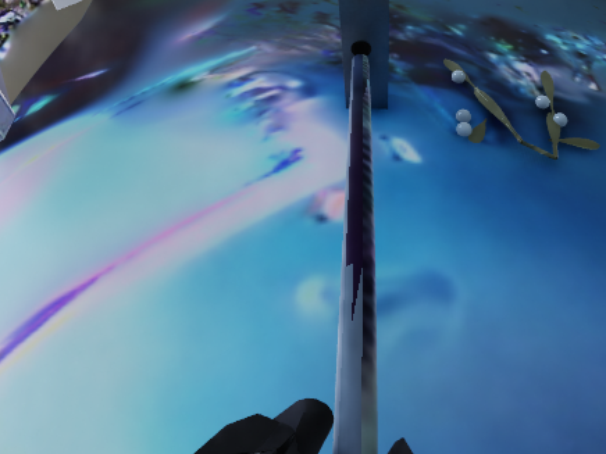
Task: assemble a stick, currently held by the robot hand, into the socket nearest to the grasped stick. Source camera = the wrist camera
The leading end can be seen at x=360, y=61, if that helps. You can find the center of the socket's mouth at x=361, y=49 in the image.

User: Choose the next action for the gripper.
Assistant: Swing the stick's back end 10° away from the camera, pivoting on its leading end. Shift the stick 7.6 mm toward the camera. Then guide it straight in.
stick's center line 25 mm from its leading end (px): x=360, y=74
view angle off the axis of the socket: 28°
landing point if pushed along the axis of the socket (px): x=360, y=58
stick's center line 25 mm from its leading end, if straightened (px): x=359, y=80
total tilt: 10°
